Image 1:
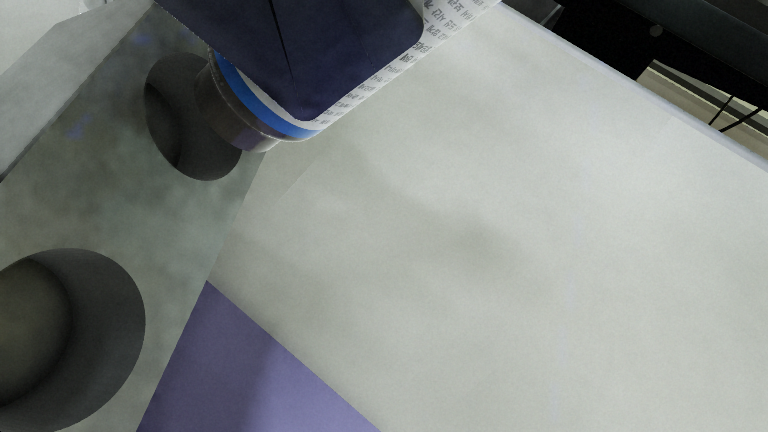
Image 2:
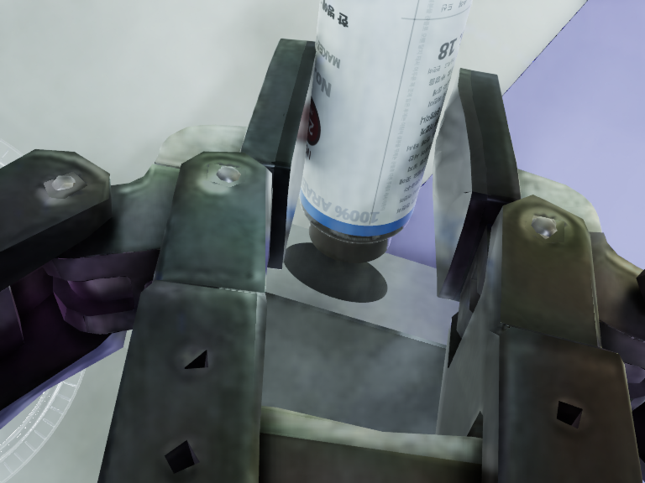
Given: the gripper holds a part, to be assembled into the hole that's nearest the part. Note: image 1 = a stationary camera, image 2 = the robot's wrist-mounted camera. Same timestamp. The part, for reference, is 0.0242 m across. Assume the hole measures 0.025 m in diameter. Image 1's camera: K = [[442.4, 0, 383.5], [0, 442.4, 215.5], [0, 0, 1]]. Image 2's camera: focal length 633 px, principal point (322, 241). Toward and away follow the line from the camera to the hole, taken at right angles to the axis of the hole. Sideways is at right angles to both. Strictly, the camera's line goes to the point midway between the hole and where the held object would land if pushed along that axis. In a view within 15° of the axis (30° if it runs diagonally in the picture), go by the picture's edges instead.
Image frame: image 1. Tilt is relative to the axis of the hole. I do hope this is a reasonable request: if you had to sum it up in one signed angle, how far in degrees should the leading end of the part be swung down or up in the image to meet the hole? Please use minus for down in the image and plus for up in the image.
+22°
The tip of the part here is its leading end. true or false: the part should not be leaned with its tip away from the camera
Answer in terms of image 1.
true
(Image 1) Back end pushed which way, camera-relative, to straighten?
Away from the camera.
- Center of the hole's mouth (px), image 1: (200, 117)
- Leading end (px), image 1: (239, 109)
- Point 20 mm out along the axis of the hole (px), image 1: (283, 100)
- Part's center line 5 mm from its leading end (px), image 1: (255, 95)
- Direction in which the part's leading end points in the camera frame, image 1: [-0.76, 0.40, 0.52]
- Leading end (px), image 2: (349, 233)
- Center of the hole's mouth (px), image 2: (335, 270)
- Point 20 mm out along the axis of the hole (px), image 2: (365, 192)
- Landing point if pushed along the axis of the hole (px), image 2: (335, 270)
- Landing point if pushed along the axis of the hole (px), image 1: (200, 117)
